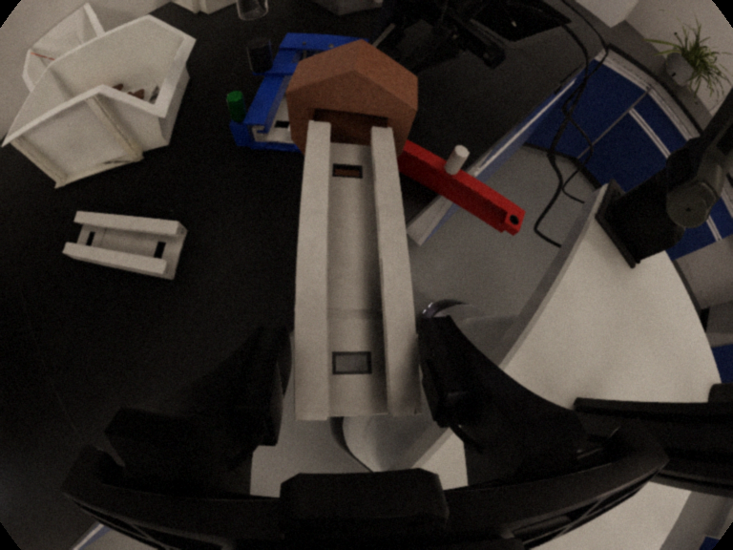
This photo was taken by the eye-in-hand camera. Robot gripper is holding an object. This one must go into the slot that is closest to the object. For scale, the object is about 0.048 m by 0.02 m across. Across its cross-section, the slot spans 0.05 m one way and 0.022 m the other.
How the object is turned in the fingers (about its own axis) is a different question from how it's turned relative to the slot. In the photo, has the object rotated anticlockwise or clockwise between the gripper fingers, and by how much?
It has rotated 9° clockwise between the fingers.
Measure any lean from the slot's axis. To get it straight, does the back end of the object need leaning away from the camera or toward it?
Away from the camera
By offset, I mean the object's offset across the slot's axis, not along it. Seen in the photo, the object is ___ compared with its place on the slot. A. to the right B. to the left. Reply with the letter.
A
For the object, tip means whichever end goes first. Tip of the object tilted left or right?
Left
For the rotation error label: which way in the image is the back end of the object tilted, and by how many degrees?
Right, 7°
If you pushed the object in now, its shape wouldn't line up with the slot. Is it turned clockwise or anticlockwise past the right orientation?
It's turned clockwise past it.
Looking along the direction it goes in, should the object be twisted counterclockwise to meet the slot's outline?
Yes.
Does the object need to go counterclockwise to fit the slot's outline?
Yes
